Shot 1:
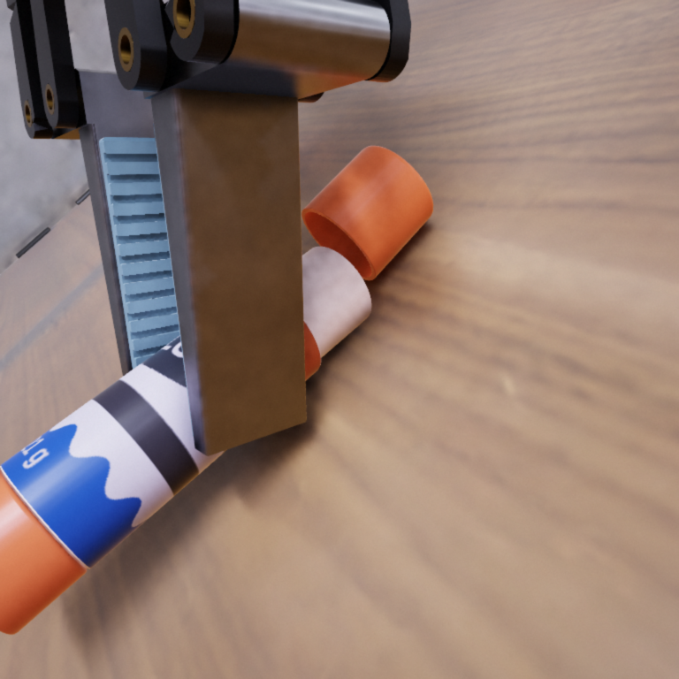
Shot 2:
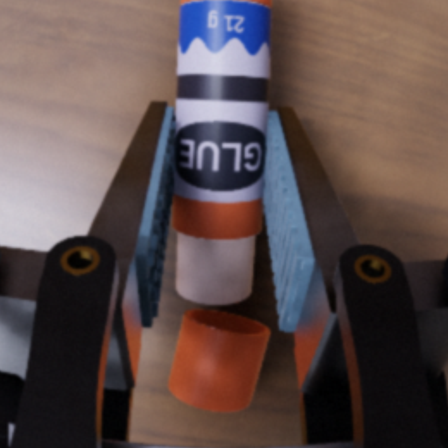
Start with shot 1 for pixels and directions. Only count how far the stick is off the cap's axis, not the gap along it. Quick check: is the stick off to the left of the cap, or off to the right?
It's off to the right.
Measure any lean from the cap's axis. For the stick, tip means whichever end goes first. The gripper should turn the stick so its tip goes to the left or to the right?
So the tip goes to the left.
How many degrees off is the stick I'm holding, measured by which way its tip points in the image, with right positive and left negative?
8°
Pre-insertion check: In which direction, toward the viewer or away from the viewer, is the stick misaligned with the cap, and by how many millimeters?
Toward the viewer, 2.7 mm
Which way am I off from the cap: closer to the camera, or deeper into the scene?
Closer to the camera.
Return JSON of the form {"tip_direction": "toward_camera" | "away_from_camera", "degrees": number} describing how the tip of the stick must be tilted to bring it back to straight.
{"tip_direction": "toward_camera", "degrees": 16}
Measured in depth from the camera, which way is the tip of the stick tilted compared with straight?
Away from the camera
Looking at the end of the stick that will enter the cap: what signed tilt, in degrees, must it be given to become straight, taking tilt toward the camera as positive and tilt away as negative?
16°
